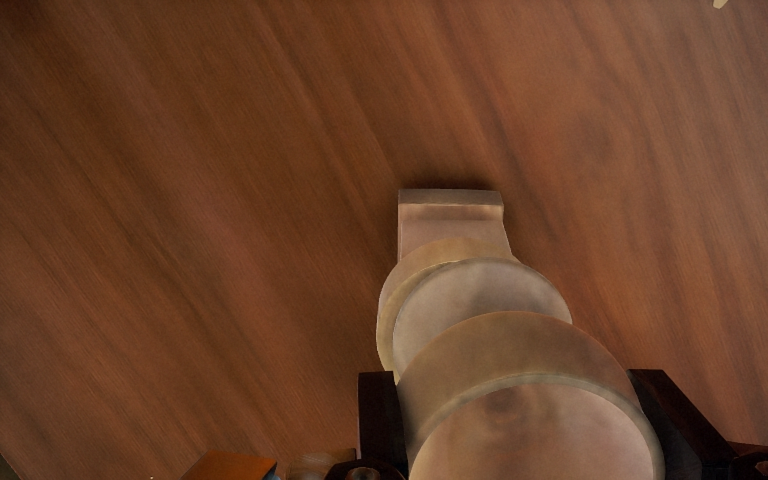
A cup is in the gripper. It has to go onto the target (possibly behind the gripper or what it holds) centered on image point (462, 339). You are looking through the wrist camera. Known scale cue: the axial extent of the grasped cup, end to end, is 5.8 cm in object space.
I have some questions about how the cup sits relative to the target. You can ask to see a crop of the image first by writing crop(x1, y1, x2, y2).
crop(340, 110, 710, 480)
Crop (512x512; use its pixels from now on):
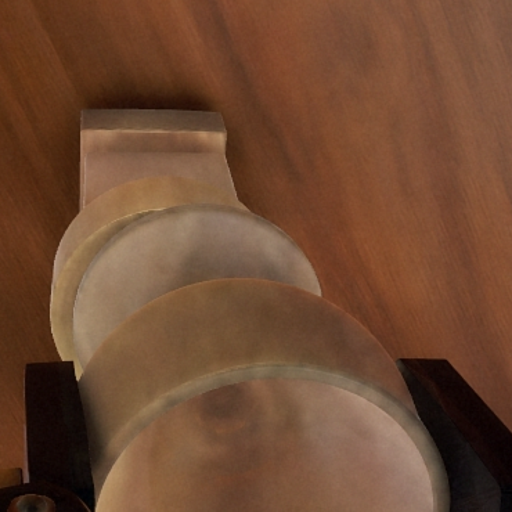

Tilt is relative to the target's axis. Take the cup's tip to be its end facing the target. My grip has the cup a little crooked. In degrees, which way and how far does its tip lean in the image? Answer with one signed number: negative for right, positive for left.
4°

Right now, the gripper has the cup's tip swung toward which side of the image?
Left

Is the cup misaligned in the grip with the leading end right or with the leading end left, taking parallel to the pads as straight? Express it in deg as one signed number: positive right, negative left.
0

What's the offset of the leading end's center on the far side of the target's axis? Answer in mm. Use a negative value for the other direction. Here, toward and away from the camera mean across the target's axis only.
-0.9

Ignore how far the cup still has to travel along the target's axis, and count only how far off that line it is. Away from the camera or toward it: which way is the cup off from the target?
toward
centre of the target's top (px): (168, 317)
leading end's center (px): (195, 314)
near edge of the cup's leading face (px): (179, 202)
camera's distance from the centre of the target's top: 20.2 cm
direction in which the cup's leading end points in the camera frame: [-0.04, -0.35, 0.93]
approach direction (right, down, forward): [0.03, -0.37, 0.93]
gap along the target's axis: 1.7 mm
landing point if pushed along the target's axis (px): (194, 309)
